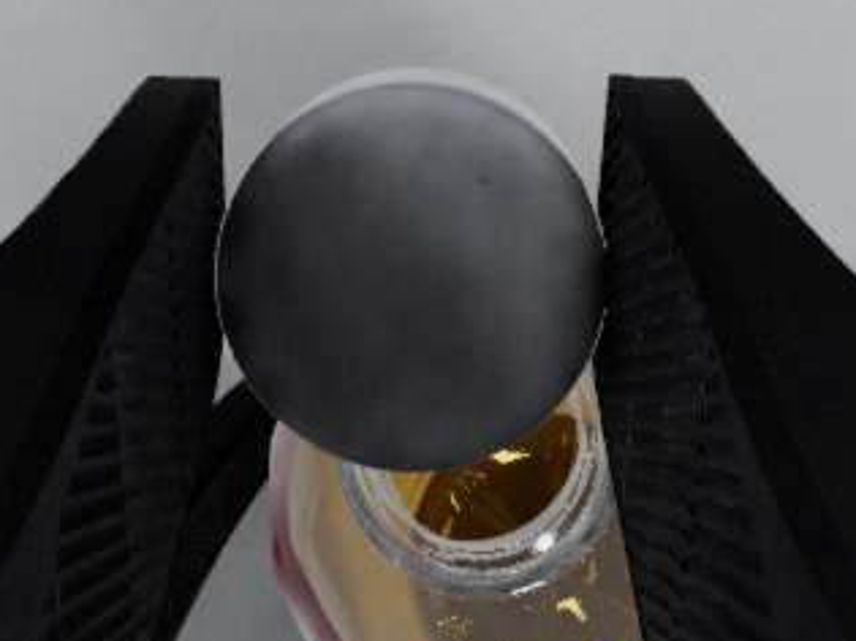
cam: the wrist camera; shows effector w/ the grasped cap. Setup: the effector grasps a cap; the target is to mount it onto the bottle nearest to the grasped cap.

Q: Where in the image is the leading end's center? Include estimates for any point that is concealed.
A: (415, 246)

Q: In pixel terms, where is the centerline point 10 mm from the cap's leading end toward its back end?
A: (411, 273)

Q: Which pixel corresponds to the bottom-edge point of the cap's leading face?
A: (418, 425)

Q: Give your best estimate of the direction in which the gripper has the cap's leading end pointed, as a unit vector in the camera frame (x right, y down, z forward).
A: [0.04, -0.01, 1.00]

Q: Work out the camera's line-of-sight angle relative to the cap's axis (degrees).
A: 11.9°

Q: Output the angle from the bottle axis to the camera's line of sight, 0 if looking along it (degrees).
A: 9.8°

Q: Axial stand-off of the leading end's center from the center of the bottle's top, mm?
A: Can't tell exactly when looking along the axis: about 16 to 32 mm. A side view would settle it.

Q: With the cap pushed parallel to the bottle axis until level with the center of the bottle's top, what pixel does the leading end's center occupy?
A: (445, 310)

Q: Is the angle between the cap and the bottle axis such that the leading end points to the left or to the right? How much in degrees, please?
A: Left, 4.2°

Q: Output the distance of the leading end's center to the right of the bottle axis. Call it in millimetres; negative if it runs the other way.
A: -2.0

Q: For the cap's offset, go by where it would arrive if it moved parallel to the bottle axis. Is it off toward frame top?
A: Yes

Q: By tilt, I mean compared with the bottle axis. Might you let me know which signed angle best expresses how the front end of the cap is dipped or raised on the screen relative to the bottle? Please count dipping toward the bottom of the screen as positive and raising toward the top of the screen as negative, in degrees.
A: -26.2°

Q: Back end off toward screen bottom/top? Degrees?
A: Toward screen bottom, 26.2°

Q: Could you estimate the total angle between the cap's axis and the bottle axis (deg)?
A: 26.6°
